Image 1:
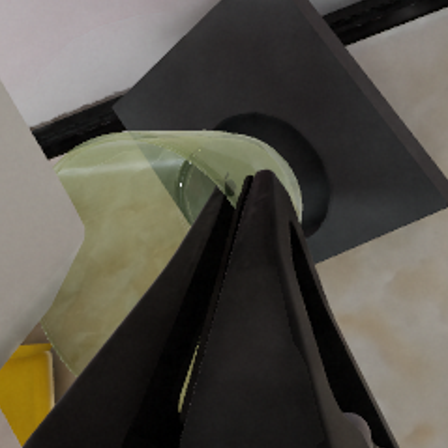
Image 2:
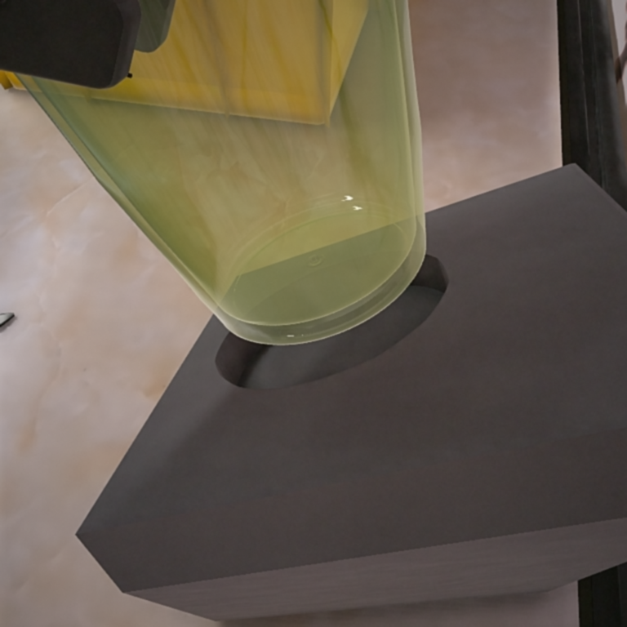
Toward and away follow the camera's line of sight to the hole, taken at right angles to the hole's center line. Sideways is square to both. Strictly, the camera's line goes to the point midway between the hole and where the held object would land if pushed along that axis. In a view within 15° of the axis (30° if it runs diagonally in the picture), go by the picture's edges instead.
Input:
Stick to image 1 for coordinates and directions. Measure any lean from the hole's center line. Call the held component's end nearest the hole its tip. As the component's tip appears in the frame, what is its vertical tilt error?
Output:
Tip tilted down

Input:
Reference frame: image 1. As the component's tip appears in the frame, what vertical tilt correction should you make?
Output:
Tip tilted up

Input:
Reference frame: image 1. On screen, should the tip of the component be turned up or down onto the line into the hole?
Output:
up

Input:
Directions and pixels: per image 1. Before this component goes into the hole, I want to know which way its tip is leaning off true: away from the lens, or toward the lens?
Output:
Away from the lens

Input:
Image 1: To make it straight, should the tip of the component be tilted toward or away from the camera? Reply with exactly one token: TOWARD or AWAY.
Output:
TOWARD

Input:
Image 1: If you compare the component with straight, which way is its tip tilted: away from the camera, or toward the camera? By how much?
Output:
Away from the camera, 13 degrees

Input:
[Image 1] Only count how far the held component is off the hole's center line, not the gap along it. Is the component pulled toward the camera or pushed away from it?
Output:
pushed

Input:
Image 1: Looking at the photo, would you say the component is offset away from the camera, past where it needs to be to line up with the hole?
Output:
Yes

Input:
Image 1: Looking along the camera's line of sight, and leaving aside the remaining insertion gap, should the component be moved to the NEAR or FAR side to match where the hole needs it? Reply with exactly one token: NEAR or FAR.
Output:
NEAR
